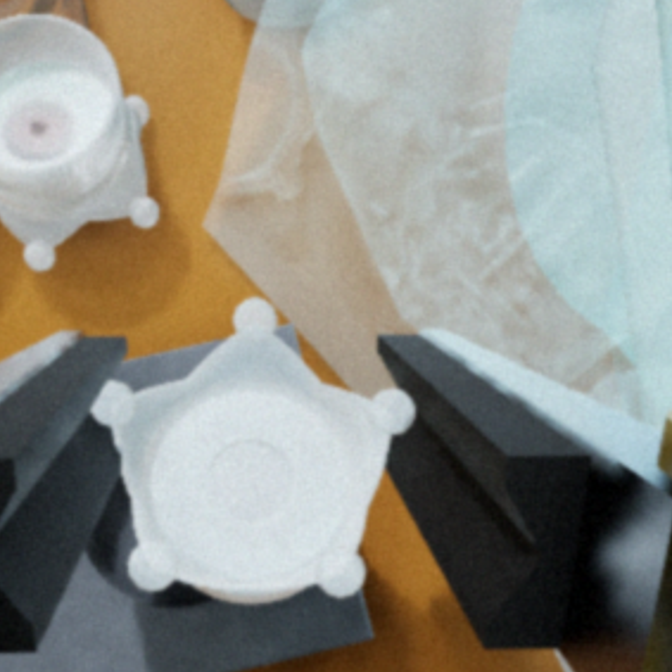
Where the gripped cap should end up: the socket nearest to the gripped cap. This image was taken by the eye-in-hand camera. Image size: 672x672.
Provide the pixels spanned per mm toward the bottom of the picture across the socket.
4.9

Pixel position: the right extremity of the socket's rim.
(272, 508)

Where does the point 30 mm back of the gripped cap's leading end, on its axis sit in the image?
(250, 446)

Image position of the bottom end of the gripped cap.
(250, 505)

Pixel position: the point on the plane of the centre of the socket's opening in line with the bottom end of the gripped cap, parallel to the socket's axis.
(250, 508)

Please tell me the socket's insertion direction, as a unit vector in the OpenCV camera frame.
[0.00, 0.17, 0.98]

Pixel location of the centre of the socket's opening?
(174, 508)

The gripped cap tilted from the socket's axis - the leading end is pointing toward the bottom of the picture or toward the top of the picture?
Down

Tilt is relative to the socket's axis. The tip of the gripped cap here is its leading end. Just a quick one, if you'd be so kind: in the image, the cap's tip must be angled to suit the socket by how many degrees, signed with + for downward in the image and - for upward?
-10°

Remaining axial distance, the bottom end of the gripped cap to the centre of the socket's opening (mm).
Unclear when looking along the axis: roughly 0 to 15 mm. A side view would settle it.

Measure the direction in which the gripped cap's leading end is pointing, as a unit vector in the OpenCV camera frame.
[0.00, 0.35, 0.94]

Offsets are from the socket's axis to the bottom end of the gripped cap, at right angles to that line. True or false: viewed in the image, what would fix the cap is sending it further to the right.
False

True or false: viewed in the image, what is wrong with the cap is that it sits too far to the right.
True

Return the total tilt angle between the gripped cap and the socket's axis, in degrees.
10°
